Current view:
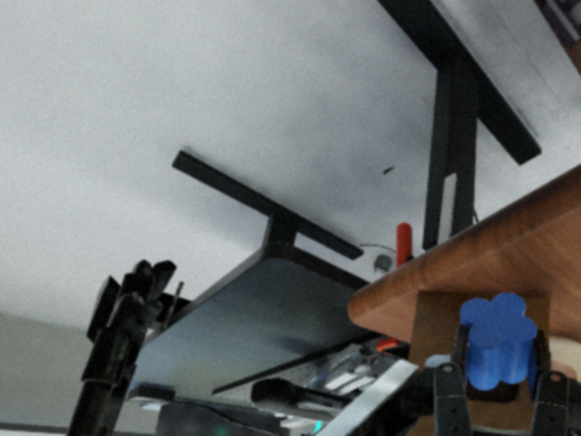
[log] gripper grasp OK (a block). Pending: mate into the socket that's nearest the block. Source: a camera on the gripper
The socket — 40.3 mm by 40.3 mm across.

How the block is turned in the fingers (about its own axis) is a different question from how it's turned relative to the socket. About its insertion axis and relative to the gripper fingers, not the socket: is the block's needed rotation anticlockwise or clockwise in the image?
clockwise
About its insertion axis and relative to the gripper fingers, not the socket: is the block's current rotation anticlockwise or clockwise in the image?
anticlockwise
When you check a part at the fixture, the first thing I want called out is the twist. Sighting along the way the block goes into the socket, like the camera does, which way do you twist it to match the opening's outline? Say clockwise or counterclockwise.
clockwise
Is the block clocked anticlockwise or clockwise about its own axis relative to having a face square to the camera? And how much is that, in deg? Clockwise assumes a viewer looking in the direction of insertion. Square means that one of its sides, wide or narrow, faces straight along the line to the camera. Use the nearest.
Anticlockwise, 22 deg
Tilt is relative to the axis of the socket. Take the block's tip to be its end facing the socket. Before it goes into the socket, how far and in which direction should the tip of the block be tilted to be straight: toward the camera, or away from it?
17° away from the camera
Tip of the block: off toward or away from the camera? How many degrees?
Toward, 17°
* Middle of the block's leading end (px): (493, 362)
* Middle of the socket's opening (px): (490, 371)
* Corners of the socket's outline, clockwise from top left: (462, 340), (522, 344), (520, 404), (456, 399)
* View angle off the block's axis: 35 deg
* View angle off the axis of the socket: 16 deg
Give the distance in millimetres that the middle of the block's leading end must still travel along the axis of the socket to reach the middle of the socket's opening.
Hard to tell at this size: probably 12 to 37 mm. A closer look would settle it.
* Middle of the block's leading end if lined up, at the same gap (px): (490, 362)
